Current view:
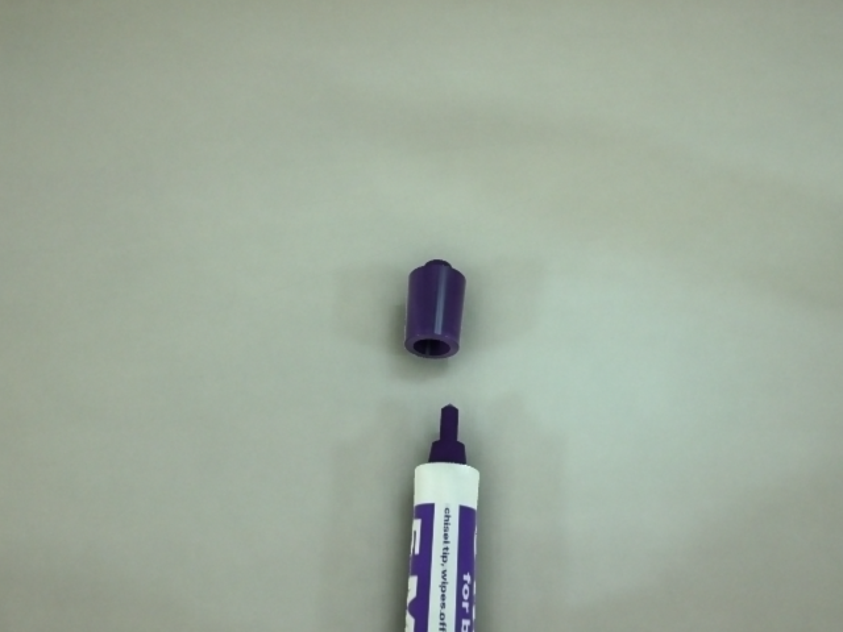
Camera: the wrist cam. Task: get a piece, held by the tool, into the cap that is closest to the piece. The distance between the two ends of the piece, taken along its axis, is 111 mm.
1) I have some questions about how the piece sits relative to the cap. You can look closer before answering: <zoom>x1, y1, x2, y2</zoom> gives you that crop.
<zoom>330, 300, 550, 520</zoom>
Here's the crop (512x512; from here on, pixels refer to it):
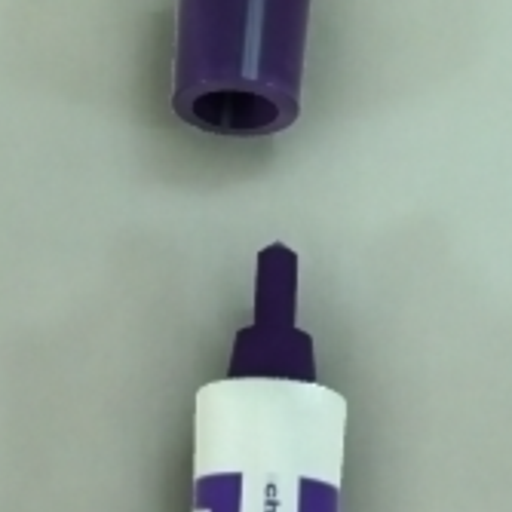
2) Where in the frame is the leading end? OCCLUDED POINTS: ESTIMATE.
(278, 239)
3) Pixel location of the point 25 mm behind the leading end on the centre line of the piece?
(268, 450)
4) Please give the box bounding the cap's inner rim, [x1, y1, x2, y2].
[191, 90, 278, 129]
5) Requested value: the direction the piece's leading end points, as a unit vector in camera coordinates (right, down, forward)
[0.07, -0.87, 0.49]
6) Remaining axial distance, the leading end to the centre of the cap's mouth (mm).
17 mm
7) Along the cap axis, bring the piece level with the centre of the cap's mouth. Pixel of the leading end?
(286, 111)
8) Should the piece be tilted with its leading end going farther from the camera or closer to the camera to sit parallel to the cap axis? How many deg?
0 deg
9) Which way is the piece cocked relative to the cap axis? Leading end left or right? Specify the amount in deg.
Left, 1 deg
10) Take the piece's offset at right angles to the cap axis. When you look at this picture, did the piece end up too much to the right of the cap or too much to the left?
right
